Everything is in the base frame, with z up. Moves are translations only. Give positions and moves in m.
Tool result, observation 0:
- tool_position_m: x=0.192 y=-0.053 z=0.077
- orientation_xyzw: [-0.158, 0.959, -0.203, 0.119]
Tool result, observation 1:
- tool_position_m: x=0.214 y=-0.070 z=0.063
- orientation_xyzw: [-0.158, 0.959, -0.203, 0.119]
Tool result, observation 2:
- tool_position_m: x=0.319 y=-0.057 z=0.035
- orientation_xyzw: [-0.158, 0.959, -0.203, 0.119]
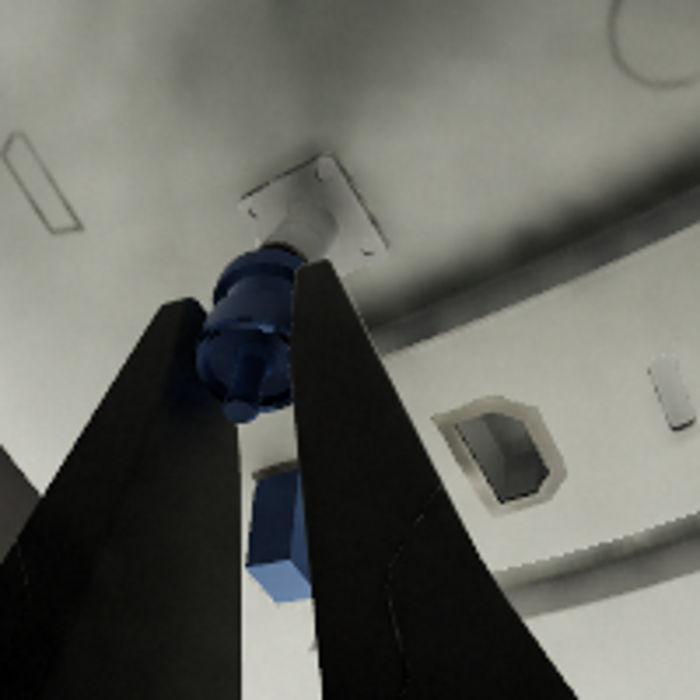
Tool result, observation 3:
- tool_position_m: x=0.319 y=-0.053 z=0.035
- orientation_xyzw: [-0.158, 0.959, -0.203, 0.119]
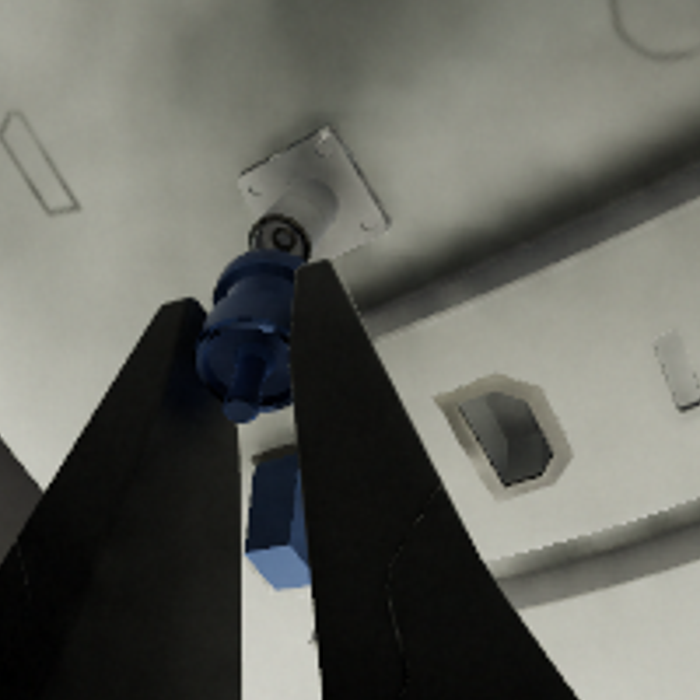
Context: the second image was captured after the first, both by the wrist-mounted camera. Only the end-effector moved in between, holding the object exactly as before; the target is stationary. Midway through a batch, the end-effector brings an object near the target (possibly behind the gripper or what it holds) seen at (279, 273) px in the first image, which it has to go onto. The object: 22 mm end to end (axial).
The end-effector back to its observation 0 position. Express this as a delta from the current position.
x=-0.127 y=0.000 z=0.042
